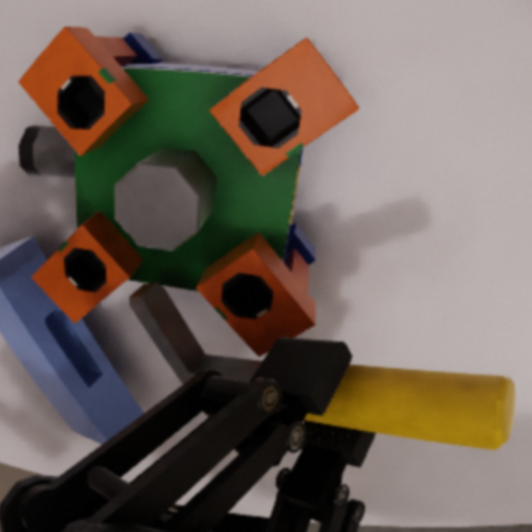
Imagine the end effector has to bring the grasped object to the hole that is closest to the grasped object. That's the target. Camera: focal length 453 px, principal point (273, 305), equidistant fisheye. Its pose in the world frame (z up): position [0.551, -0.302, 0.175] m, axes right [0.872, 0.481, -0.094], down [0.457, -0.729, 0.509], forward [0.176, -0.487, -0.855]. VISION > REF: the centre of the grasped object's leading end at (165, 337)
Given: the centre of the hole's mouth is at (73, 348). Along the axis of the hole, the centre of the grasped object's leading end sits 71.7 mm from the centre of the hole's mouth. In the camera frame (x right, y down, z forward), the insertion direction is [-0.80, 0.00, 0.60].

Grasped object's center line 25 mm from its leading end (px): (216, 342)
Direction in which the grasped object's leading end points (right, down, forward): [-0.75, 0.00, 0.66]
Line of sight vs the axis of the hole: 28 degrees
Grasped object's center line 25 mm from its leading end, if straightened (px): (220, 341)
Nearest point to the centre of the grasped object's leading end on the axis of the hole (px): (175, 363)
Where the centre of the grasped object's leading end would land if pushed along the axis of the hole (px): (65, 329)
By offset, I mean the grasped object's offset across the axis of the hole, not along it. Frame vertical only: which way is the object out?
Toward the top
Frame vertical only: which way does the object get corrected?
Toward the bottom
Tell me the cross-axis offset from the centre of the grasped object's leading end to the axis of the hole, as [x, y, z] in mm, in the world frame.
[6.7, -6.7, 1.4]
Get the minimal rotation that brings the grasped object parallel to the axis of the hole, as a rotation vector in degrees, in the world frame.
[-2, 3, -2]
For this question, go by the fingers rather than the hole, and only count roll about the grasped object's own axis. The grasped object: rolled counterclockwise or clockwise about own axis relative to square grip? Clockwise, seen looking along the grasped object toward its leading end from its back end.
Clockwise
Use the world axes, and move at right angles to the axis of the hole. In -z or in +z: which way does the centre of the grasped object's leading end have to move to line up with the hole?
+z
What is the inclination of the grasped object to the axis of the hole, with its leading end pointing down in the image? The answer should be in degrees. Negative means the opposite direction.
-1
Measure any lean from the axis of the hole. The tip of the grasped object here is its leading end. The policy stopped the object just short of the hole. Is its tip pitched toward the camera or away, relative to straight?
Its tip is pitched away from the camera.
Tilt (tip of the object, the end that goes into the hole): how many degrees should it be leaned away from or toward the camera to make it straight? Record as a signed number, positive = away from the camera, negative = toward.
-4°
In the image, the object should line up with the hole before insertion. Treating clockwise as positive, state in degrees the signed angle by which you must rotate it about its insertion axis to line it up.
+2°
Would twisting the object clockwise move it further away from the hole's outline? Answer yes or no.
No
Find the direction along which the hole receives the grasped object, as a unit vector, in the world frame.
[-0.59, -0.68, -0.44]
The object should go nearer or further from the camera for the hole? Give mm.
Further, 5.4 mm.
